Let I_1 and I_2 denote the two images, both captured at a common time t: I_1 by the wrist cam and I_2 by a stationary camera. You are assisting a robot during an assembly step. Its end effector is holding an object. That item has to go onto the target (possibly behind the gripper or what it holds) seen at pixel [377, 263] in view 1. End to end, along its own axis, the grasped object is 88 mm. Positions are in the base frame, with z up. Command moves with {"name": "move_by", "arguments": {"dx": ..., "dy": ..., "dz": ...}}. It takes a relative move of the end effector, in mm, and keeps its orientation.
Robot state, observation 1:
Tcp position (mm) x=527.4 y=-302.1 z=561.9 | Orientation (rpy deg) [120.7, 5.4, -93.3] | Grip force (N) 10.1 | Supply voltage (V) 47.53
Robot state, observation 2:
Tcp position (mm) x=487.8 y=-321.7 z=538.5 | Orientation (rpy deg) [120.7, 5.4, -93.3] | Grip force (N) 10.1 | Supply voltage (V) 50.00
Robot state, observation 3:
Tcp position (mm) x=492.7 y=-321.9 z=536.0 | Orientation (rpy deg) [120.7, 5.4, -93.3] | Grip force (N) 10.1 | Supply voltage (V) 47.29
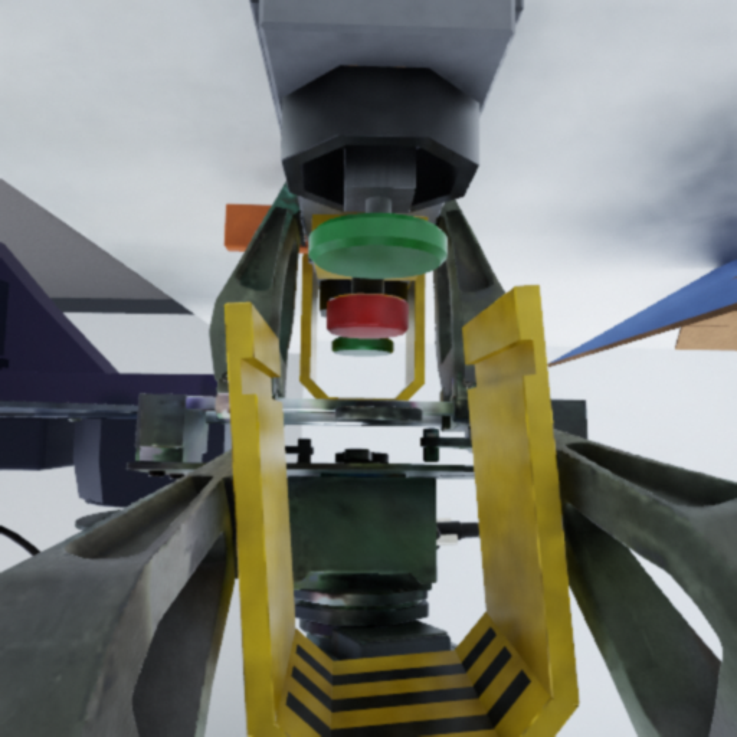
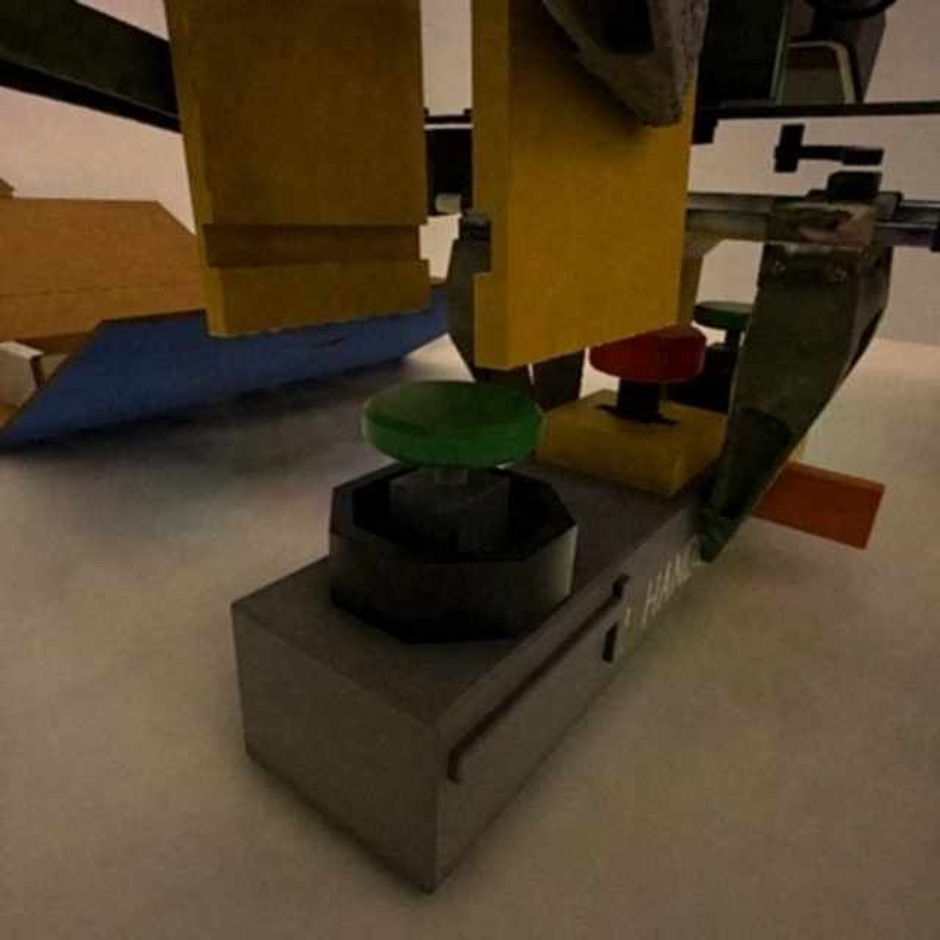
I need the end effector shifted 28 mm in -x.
{"name": "move_by", "arguments": {"dx": -28.0, "dy": 0.0, "dz": 0.0}}

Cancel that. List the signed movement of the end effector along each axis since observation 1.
x=-34.7 y=-19.8 z=-25.9
